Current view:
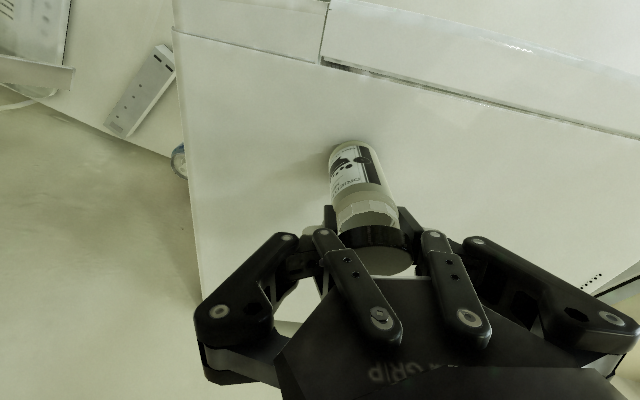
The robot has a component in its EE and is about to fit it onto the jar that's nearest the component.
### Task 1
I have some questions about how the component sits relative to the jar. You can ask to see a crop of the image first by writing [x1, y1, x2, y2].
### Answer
[310, 170, 450, 310]
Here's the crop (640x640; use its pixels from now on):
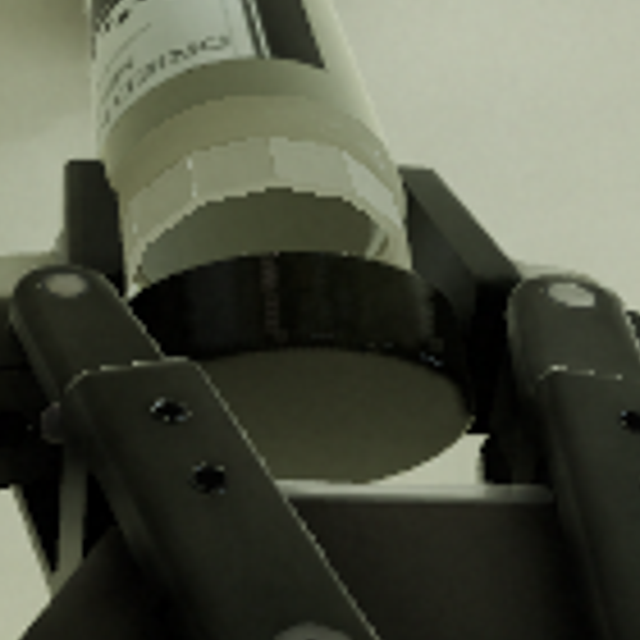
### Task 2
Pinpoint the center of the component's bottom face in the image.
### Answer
(275, 343)
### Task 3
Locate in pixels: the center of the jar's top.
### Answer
(265, 293)
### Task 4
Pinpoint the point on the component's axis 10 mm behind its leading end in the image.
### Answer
(283, 417)
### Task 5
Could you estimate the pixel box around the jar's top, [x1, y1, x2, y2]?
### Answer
[118, 180, 414, 390]
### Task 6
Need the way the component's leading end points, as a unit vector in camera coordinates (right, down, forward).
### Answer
[0.02, -0.79, 0.61]
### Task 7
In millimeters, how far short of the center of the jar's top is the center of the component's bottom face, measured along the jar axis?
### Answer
6 mm
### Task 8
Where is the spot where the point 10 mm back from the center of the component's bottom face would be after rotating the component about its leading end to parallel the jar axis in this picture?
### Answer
(288, 405)
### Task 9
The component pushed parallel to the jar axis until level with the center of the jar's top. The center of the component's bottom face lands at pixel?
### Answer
(267, 308)
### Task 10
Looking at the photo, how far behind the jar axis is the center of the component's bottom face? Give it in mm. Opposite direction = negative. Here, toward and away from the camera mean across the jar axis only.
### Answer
3
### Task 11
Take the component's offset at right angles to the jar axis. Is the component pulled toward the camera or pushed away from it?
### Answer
pushed
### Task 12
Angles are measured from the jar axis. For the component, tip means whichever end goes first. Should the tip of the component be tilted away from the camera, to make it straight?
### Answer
Yes
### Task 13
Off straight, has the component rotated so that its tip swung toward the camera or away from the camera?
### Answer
Toward the camera
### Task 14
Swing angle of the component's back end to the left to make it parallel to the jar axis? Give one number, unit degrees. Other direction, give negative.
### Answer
-5
